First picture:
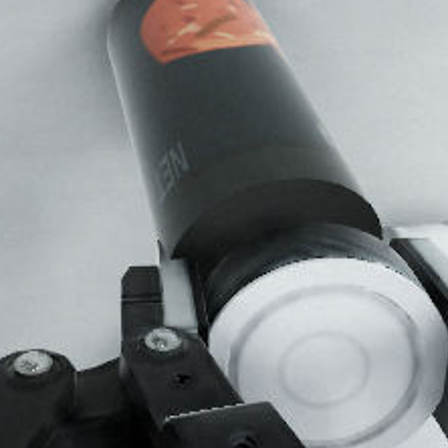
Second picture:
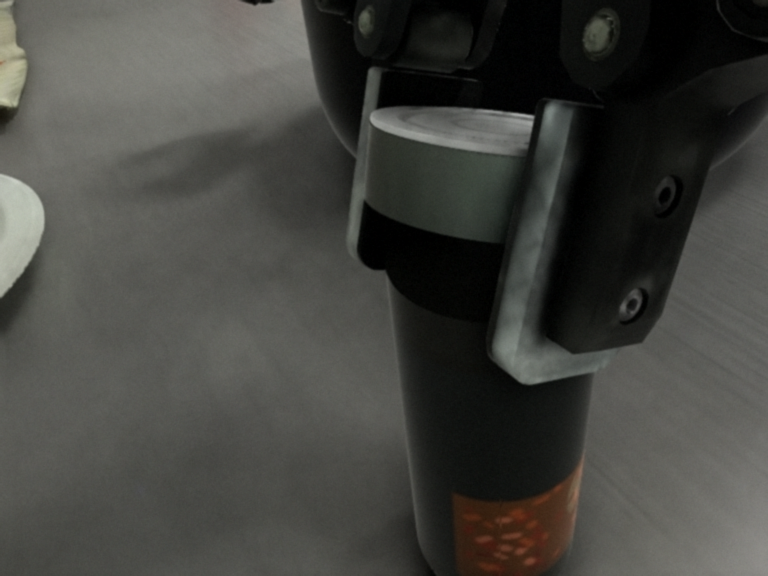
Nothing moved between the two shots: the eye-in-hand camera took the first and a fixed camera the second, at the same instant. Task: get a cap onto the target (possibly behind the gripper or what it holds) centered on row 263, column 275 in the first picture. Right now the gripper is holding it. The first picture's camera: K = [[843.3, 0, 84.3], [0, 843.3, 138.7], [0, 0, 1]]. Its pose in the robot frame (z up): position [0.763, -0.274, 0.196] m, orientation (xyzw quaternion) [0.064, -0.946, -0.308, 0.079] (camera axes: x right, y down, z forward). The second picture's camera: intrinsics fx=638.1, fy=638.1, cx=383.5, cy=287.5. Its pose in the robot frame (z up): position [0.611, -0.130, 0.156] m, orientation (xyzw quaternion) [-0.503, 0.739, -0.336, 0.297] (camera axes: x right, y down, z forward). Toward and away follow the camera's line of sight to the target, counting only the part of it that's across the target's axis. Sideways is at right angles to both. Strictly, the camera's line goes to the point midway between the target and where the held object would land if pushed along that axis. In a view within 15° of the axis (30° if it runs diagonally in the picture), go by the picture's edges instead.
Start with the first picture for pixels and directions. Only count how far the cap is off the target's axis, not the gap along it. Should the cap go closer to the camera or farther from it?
Closer
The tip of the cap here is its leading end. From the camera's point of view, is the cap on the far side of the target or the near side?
The far side
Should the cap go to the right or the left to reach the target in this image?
The left
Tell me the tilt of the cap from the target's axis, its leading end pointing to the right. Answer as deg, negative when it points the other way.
0
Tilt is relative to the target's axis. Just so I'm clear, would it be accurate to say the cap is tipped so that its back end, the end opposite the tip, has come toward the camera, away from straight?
Yes
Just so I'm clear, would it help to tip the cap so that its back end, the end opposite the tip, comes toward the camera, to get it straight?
No
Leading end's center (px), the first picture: [306, 326]
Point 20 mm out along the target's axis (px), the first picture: [310, 349]
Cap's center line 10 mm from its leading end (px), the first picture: [320, 360]
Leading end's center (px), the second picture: [485, 205]
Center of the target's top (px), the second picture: [494, 251]
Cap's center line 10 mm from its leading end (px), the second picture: [494, 144]
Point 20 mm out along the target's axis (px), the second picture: [494, 149]
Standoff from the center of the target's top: 12.1 mm
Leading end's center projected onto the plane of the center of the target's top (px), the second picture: [485, 265]
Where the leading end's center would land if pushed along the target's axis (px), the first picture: [286, 276]
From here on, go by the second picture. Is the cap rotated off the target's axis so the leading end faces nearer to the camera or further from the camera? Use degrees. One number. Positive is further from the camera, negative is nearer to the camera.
-16
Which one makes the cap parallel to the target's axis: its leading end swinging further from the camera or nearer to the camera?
Further
